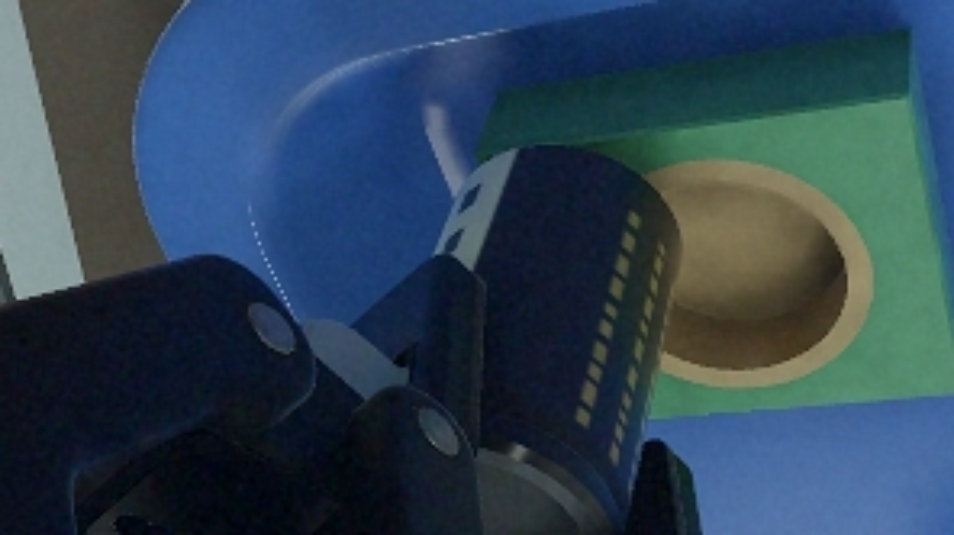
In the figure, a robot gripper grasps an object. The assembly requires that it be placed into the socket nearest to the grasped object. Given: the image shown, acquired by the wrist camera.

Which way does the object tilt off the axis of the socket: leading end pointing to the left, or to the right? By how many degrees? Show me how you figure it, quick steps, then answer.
Leading end at (566, 237)
30 mm back along its center line: (517, 396)
If it were straight, that would be at (521, 392)
The difference has a component of 3.3 px to the left
At about 8.69 px/mm, that's 3.3 / 8.69 = 0.4 mm
Its tail end leans asin(0.4 / 30) = 1° that way, so its leading end points to the right
Final answer: right, 1°
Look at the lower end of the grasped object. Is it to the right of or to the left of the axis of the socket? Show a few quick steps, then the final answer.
Leading end at (566, 237), socket at (725, 279)
Gap along the axis ≈ 3.1 mm
Pushed straight in, it lands at (570, 223)
Its miss has a component of 163.2 px to the left
Scale that way ≈ 7.67 px/mm
Offset = 163.2 / 7.67 = 21.3 mm
Final answer: left
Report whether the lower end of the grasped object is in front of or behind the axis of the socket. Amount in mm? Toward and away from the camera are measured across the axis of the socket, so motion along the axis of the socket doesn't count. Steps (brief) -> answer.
Leading end at (566, 237), socket at (725, 279)
Gap along the axis ≈ 3.1 mm
Pushed straight in, it lands at (570, 223)
Its miss has a component of 21.3 px toward the viewer
Scale that way ≈ 6.01 px/mm
Offset = 21.3 / 6.01 = 3.5 mm
Final answer: in front, 3.5 mm
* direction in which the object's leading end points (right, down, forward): [0.21, -0.59, 0.78]
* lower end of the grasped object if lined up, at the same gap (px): (723, 294)
